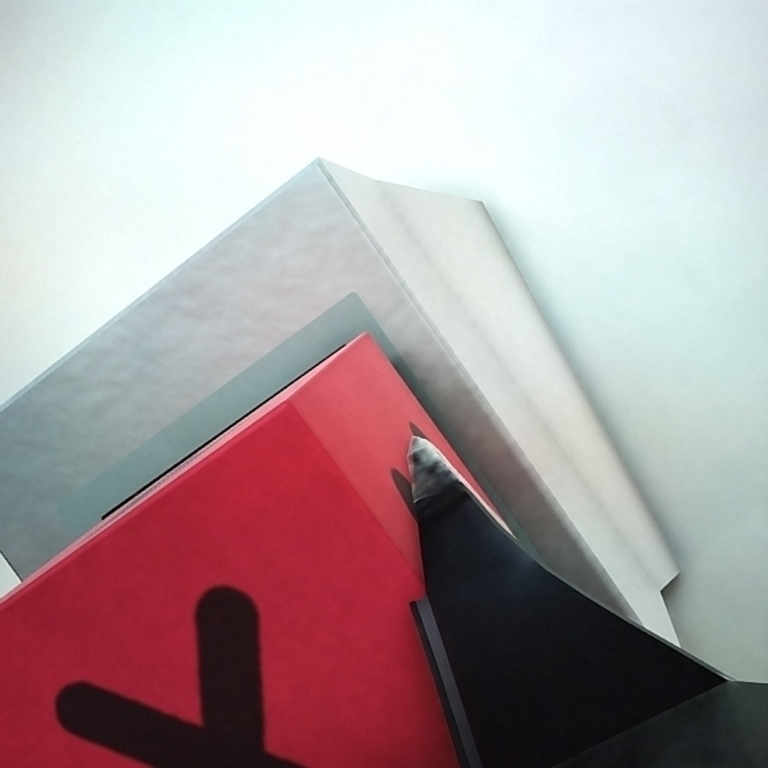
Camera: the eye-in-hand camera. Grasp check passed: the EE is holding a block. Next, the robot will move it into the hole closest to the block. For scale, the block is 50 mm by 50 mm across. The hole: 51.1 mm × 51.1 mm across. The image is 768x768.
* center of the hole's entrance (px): (311, 566)
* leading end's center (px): (331, 560)
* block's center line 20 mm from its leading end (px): (304, 621)
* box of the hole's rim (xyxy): [99, 342, 539, 767]
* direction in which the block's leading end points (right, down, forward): [0.12, -0.18, 0.98]
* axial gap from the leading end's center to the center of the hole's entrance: 0.0053 m
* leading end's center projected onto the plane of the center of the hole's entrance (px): (339, 548)
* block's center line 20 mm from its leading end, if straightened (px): (295, 618)
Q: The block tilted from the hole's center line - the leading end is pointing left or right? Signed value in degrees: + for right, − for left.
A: -3
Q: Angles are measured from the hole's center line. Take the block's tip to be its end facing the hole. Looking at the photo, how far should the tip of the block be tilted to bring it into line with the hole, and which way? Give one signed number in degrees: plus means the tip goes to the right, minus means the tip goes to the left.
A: 3°
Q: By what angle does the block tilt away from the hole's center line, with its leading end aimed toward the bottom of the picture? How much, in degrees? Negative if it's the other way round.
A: -1
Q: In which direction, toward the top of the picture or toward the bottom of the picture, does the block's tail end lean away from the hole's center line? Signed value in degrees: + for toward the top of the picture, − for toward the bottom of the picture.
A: -1
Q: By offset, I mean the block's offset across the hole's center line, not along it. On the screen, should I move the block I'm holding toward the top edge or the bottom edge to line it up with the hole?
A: bottom
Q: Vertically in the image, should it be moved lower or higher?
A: Lower
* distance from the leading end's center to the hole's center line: 0.0057 m
